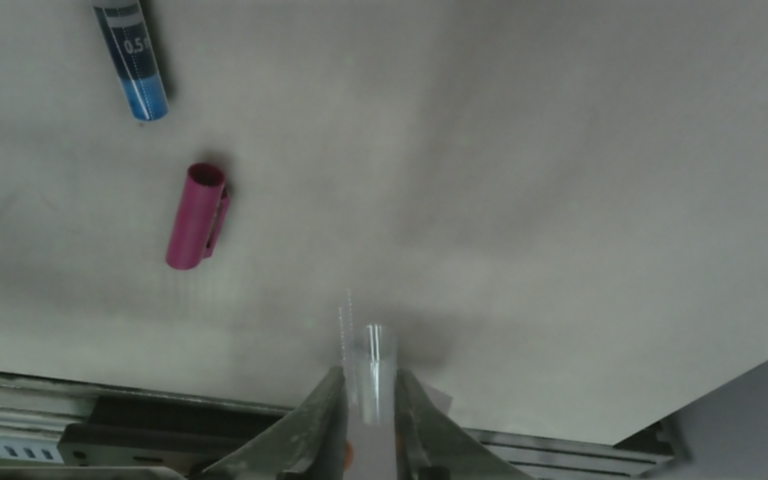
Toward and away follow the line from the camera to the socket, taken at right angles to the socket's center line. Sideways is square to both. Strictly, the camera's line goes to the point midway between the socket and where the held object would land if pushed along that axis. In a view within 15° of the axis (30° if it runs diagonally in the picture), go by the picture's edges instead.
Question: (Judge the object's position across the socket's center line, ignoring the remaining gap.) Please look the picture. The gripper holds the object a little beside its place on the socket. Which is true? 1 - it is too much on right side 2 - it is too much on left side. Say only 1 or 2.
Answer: 1
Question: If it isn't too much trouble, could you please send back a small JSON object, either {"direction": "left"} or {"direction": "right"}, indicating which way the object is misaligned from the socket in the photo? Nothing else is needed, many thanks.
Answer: {"direction": "right"}
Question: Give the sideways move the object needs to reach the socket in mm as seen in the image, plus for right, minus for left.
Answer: -5.2 mm
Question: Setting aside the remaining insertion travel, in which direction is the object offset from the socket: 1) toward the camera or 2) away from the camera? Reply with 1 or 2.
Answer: 1
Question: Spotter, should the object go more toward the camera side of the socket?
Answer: No
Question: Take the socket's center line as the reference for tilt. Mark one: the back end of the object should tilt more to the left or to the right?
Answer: right
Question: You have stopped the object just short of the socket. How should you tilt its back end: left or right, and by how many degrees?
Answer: Right, 15°
